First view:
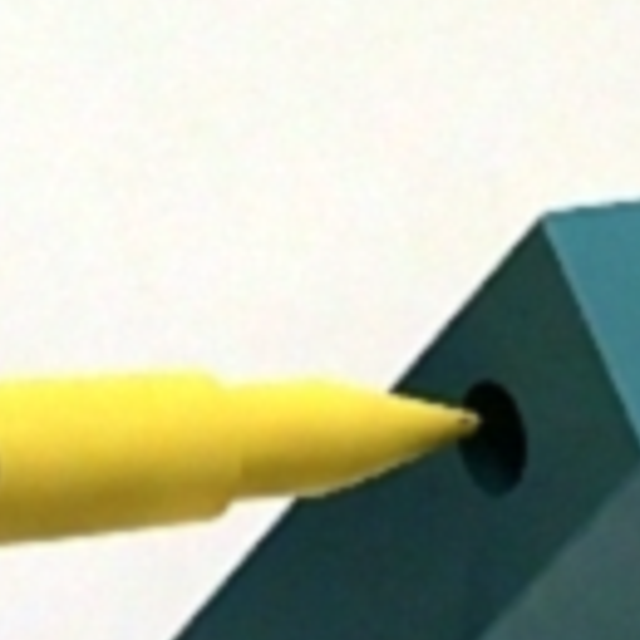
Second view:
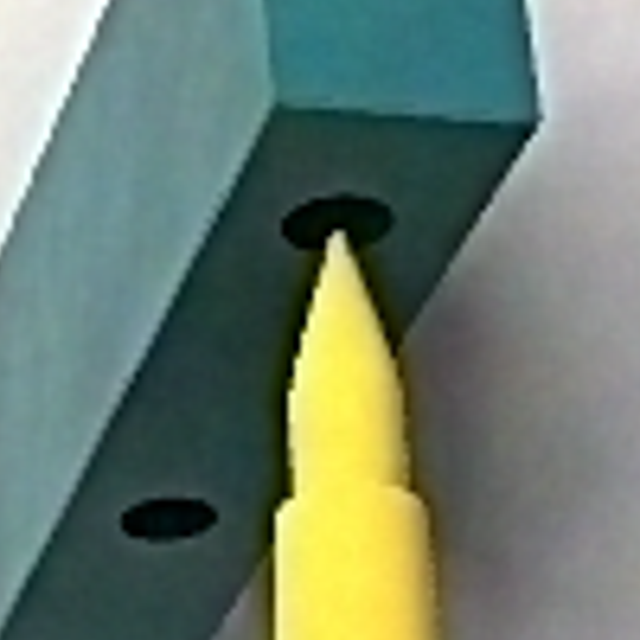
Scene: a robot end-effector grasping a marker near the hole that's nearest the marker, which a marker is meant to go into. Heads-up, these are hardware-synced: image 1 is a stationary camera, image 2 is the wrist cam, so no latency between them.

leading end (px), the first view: [480, 422]
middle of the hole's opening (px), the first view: [491, 438]
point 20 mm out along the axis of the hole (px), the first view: [244, 474]
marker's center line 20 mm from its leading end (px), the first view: [226, 444]
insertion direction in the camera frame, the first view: [0.81, -0.14, 0.57]
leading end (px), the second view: [338, 231]
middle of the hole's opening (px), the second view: [337, 224]
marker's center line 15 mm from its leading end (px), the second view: [347, 423]
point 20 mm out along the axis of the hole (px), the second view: [365, 481]
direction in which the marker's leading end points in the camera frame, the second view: [-0.01, -0.88, 0.47]
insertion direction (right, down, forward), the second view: [-0.06, -0.89, 0.46]
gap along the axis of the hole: 0.0015 m
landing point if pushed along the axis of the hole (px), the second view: [336, 212]
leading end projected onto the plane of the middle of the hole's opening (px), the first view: [499, 419]
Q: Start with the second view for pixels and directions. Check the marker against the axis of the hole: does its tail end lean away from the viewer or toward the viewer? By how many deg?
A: 1 degree toward
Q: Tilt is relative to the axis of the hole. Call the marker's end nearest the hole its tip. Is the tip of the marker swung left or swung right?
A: It's swung right.
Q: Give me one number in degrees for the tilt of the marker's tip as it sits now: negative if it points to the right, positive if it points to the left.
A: -3°
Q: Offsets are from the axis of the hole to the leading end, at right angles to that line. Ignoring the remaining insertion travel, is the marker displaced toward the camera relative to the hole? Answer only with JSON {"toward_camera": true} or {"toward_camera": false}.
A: {"toward_camera": true}
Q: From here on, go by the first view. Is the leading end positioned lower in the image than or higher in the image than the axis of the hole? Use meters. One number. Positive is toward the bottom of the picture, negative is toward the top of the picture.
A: -0.0012
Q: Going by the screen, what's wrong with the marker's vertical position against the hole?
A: It's high
